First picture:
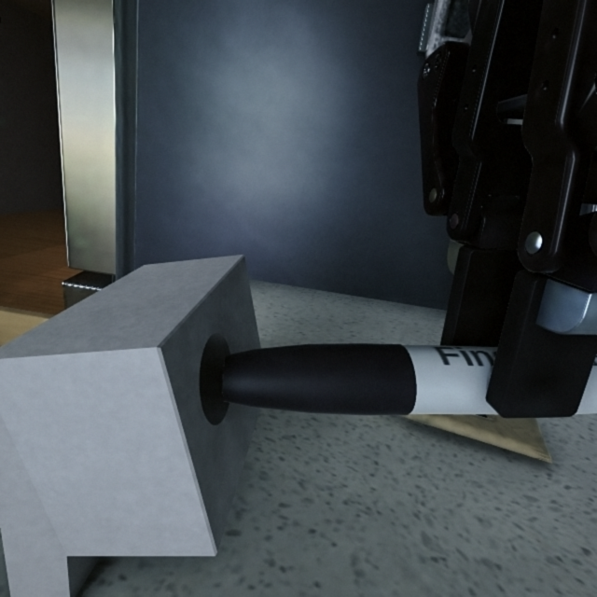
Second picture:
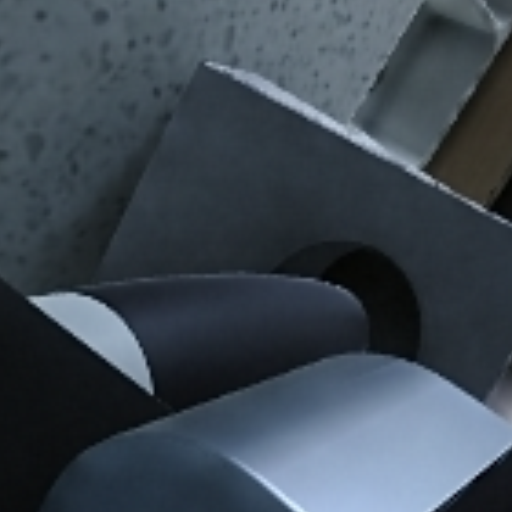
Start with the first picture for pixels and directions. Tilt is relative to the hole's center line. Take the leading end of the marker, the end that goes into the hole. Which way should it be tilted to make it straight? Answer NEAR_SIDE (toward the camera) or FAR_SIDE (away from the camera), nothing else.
FAR_SIDE
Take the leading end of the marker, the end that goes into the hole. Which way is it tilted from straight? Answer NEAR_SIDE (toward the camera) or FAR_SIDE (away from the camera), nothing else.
NEAR_SIDE
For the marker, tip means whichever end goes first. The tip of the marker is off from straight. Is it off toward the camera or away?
toward
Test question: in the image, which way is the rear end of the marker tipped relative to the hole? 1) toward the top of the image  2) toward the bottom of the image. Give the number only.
2
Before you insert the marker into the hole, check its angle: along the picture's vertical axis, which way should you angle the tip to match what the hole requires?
Down
